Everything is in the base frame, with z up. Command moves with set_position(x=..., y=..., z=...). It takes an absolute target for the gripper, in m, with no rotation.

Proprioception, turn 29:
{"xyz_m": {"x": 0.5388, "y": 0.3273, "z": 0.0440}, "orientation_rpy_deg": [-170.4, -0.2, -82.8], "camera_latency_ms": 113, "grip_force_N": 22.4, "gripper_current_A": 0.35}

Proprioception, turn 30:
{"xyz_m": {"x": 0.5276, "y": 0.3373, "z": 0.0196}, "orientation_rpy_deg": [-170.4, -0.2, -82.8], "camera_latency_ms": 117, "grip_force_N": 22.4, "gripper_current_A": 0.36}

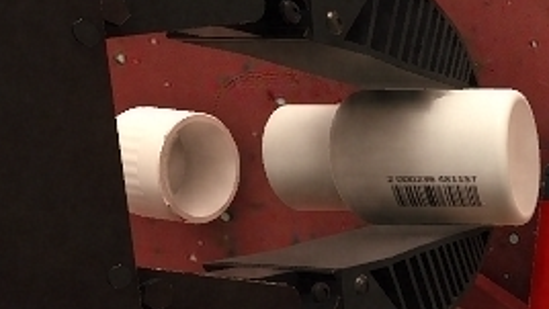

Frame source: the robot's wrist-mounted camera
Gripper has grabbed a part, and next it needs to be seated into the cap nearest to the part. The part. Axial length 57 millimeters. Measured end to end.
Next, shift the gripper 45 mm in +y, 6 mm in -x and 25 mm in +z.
set_position(x=0.5216, y=0.3823, z=0.0446)
